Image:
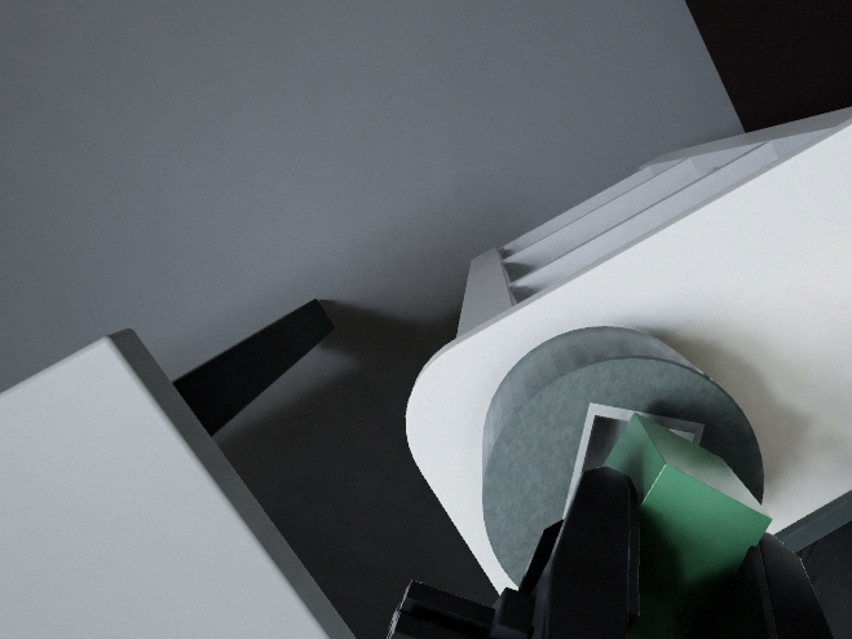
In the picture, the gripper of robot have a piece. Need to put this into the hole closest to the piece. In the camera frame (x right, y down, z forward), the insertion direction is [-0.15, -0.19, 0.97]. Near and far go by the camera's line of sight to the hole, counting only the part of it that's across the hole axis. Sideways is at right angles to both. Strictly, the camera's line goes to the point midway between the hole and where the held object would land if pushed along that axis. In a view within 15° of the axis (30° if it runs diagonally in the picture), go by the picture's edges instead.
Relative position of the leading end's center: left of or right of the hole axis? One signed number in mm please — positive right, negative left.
+2.2

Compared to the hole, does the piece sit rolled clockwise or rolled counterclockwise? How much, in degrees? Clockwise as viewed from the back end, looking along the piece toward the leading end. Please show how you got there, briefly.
Across its leading end, its midline runs from [600, 565] to [679, 435]
Matched to the hole, that would run from [621, 571] to [658, 427]
So it's rolled about 17° clockwise
So: 17 degrees clockwise

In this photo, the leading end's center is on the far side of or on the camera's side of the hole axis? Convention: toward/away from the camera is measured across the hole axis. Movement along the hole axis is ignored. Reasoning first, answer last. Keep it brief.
Leading end at [639, 500], hole at [627, 496]
Gap along the axis ≈ 10.2 mm
Pushed straight in, it lands at [631, 485]
Its miss has a component of 7.5 px towards the camera
Scale that way ≈ 3.53 px/mm
Offset = 7.5 / 3.53 = 2.1 mm
So: Camera's side

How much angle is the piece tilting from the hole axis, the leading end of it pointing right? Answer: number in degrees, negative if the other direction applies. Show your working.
Leading end at [639, 500]
30 mm back along its center line: [664, 557]
If it were straight, that would be at [668, 556]
The difference has a component of 3.9 px left
At about 4.78 px/mm, that's 3.9 / 4.78 = 0.8 mm
Its back end leans asin(0.8 / 30) = 2° that way, so its leading end points right
So: +2
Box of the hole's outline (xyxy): [560, 414, 694, 573]
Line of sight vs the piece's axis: 25 degrees
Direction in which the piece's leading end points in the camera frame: [-0.12, -0.20, 0.97]
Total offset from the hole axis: 3.1 mm
